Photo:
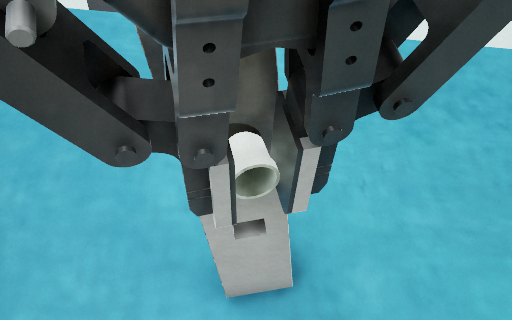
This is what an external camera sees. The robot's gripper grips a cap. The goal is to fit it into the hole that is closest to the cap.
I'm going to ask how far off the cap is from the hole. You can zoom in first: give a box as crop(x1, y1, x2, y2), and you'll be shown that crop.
crop(170, 70, 320, 220)
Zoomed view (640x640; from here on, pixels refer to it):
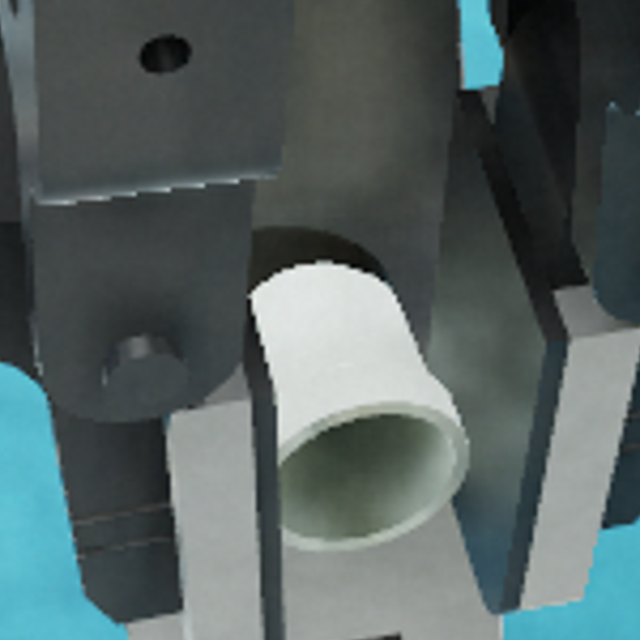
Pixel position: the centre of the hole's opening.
(268, 312)
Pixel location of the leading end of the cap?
(307, 318)
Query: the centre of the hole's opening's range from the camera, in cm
18.5 cm
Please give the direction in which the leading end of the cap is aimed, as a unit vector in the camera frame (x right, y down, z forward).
[-0.26, -0.73, 0.63]
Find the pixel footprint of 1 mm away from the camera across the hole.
7.7
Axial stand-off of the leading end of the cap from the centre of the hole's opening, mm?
4.0 mm
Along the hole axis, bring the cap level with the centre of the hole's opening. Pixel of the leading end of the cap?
(300, 278)
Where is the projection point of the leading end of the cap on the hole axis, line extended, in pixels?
(273, 351)
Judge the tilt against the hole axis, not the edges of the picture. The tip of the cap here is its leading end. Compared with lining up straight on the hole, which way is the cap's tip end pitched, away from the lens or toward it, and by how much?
Away from the lens, 4°
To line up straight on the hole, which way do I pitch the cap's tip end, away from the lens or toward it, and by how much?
Toward the lens, 4°
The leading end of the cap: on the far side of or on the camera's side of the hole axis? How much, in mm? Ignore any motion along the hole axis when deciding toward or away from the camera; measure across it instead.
3.6 mm to the camera's side
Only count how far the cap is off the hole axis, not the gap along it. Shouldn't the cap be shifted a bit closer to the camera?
No
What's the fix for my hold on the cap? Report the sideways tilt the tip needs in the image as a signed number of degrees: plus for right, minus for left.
7°
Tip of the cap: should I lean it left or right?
Right.
